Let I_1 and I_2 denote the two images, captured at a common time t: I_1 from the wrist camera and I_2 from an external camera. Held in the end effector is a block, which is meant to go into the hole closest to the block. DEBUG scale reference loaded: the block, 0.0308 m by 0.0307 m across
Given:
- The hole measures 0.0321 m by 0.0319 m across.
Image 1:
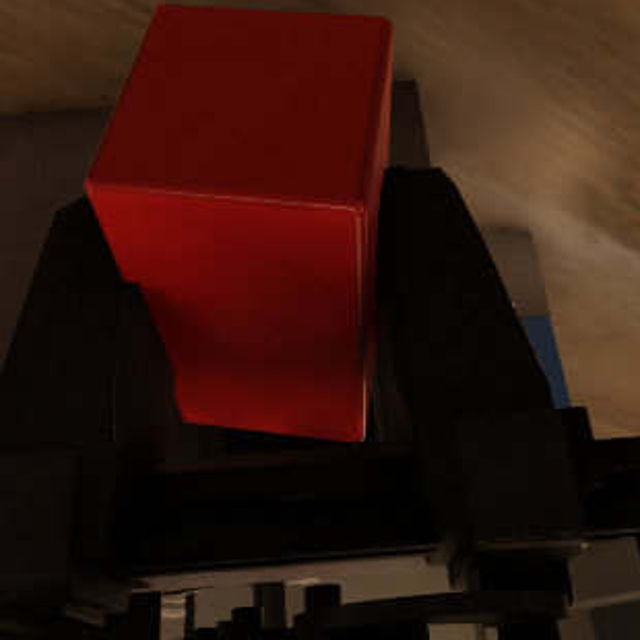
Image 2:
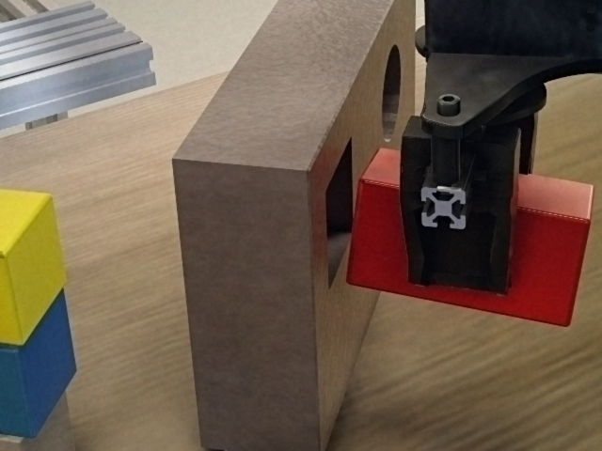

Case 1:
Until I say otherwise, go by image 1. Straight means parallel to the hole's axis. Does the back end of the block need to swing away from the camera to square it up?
No
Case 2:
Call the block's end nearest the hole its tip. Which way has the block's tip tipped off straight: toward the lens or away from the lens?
Toward the lens, by 5°.
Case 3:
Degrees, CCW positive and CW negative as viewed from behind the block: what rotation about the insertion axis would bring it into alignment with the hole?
12°
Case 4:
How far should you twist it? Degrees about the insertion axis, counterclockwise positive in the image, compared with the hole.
+12
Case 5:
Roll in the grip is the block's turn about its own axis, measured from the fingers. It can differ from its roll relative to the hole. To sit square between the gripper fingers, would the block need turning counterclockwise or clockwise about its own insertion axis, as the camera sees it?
Counterclockwise
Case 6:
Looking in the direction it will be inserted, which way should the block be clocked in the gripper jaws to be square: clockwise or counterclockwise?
Counterclockwise
